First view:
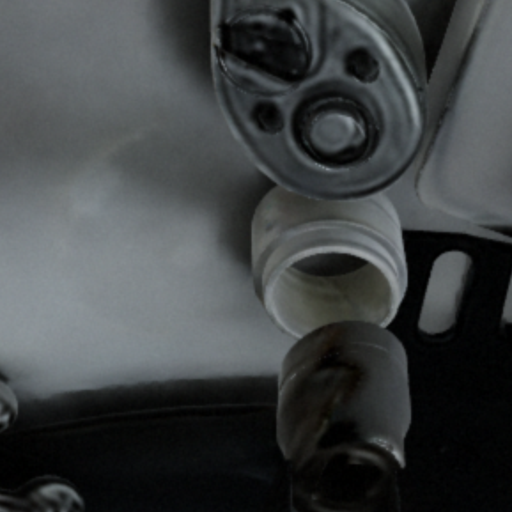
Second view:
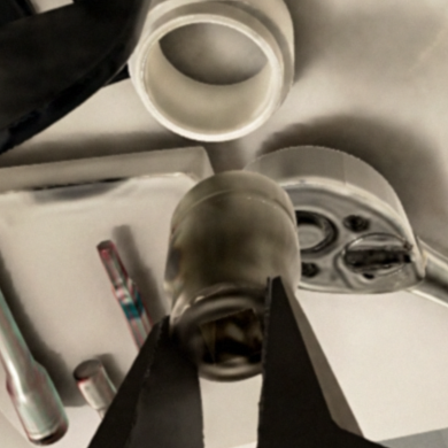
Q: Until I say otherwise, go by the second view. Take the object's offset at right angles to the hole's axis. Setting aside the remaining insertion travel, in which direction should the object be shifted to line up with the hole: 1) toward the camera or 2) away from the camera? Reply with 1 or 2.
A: 1
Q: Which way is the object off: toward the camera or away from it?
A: Away from the camera, 7.5 mm.
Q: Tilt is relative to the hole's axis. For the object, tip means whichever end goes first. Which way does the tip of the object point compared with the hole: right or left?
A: Left
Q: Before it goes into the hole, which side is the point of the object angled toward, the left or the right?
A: It's angled toward the left.
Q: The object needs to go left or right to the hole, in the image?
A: Left
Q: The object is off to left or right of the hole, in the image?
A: Right
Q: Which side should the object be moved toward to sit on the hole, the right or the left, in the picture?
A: left
